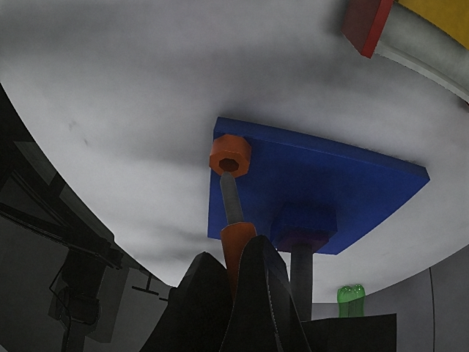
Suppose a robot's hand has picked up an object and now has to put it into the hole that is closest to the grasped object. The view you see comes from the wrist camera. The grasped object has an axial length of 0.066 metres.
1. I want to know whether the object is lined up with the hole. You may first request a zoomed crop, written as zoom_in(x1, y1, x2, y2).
zoom_in(160, 130, 270, 240)
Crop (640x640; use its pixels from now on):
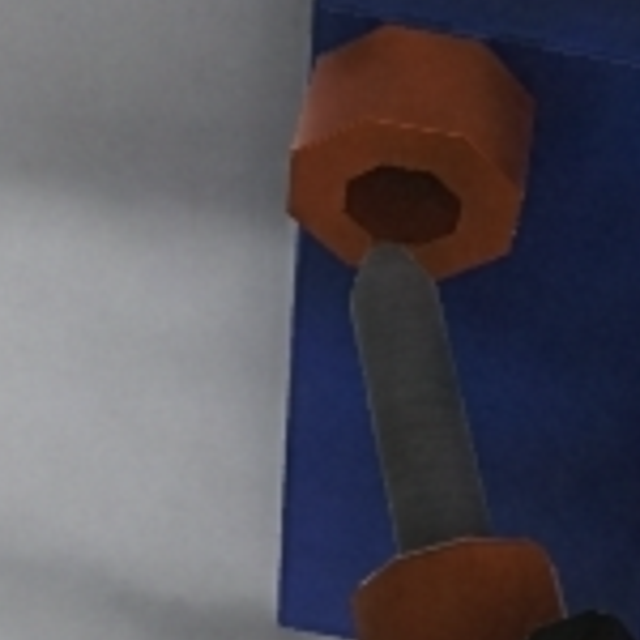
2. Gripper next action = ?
Swing the object's back end 19 degrees left and 3 degrees toward the camera, pivoting on its leading end. Shift the object 2.8 mm away from the camera. Then push it straight in.
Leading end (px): (384, 252)
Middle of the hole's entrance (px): (402, 206)
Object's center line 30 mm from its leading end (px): (458, 603)
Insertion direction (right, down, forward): [0.13, -0.78, 0.61]
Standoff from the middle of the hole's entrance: 7.5 mm
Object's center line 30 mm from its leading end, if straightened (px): (316, 591)
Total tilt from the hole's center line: 20 degrees
